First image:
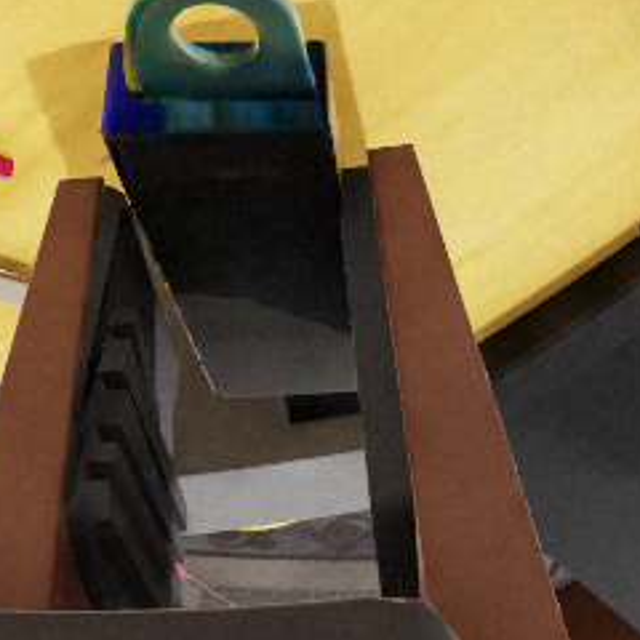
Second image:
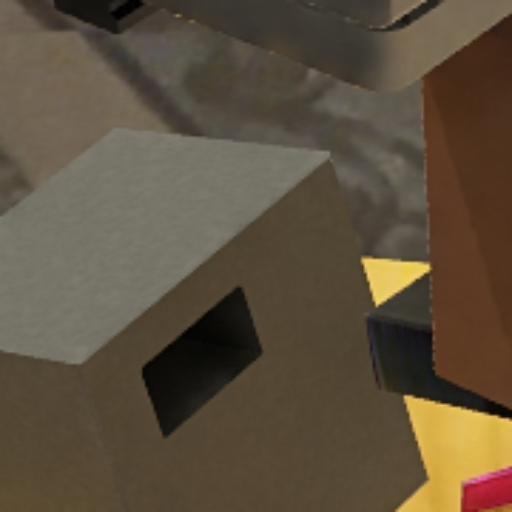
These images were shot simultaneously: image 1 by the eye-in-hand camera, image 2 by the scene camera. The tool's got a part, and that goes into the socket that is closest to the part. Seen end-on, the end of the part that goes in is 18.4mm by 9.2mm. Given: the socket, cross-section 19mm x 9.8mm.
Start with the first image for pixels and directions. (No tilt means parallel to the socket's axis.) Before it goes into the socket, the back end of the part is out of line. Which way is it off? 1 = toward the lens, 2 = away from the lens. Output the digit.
2

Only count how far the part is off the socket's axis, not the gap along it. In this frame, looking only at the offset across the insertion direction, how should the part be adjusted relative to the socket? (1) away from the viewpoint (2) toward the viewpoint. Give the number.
1

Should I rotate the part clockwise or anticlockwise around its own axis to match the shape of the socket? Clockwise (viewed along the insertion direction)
Anticlockwise

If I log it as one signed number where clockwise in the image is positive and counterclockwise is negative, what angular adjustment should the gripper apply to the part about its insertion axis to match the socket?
-7°

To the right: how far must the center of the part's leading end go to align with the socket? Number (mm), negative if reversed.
6
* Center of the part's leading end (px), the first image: [290, 362]
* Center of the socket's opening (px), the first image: [341, 384]
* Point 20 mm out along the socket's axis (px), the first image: [332, 333]
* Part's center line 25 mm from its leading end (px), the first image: [266, 260]
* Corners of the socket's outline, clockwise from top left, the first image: [273, 365], [400, 343], [412, 403], [281, 425]
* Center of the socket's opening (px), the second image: [202, 361]
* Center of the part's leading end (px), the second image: [417, 315]
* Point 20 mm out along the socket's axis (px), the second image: [334, 384]
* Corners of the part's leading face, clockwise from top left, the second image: [361, 312], [460, 244], [471, 318], [373, 388]
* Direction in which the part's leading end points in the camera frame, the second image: [-0.69, -0.14, 0.71]
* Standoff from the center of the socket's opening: 30 mm
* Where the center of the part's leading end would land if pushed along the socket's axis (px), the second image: [214, 284]
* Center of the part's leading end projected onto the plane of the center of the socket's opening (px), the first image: [311, 435]
